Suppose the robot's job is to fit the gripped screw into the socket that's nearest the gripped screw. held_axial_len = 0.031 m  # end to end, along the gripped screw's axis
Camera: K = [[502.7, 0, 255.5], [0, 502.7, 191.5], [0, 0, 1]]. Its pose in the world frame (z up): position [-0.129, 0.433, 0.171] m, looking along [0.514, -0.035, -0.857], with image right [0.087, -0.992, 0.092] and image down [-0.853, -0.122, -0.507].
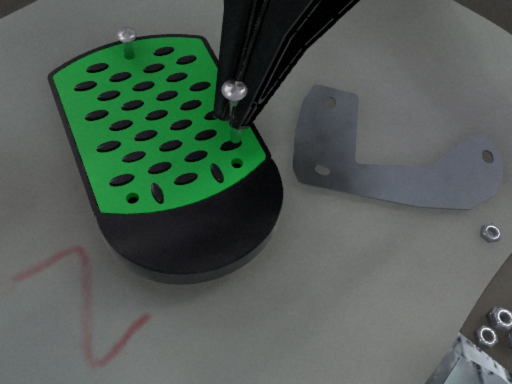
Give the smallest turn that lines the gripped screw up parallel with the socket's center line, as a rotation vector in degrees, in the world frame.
[3, 7, 0]
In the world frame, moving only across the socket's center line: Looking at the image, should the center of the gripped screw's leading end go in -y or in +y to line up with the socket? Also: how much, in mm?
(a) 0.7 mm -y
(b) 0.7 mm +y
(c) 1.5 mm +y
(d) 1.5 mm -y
d
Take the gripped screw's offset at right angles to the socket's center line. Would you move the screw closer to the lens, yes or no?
Yes
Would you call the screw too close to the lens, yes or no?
No
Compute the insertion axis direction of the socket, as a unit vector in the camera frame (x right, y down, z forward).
[-0.09, 0.51, 0.86]
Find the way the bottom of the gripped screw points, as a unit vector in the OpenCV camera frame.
[-0.03, 0.41, 0.91]
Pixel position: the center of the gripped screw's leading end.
[235, 138]
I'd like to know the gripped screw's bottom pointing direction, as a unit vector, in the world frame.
[0.12, -0.06, -0.99]
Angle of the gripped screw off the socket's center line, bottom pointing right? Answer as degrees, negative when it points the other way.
3
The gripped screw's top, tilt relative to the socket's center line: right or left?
Left
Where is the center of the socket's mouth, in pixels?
[237, 163]
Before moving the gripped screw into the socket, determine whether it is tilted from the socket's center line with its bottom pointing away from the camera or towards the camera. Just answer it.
Away
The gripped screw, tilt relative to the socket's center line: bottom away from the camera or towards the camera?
Away
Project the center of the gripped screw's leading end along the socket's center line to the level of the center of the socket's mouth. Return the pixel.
[235, 146]
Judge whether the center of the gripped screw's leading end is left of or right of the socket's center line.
Left
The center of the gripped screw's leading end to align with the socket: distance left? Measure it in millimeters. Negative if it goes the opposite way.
-1.4
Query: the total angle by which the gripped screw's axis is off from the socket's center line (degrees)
7 degrees
